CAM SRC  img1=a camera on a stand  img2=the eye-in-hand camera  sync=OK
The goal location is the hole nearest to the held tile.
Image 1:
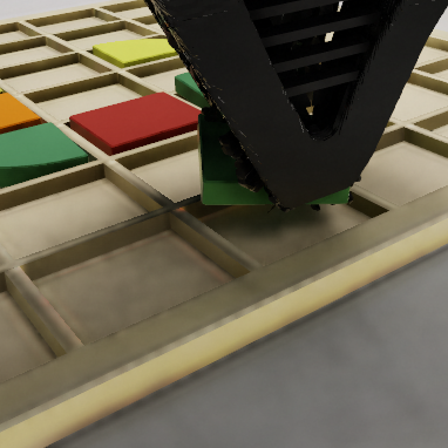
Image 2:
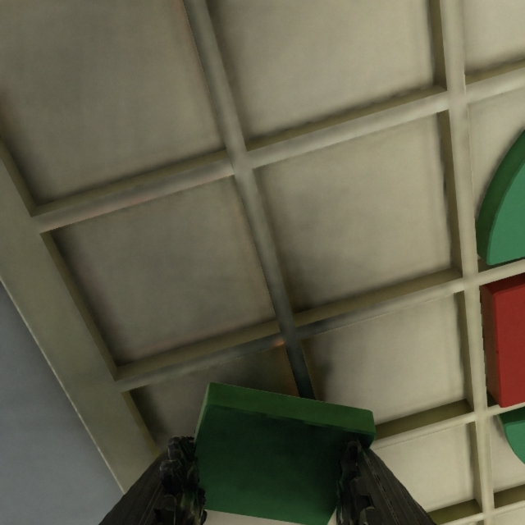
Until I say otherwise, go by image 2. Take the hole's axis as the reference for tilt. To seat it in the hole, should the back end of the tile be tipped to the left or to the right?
right

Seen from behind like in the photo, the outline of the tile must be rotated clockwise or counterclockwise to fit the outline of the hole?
counterclockwise

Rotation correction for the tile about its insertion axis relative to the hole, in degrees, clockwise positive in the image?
-28

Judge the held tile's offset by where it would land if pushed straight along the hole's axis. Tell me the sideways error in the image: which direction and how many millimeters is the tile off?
Right, 7.2 mm

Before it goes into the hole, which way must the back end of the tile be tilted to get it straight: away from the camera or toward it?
The back end must be tilted 5° toward the camera.

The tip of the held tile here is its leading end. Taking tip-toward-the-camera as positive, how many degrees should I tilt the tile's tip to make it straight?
-5 degrees
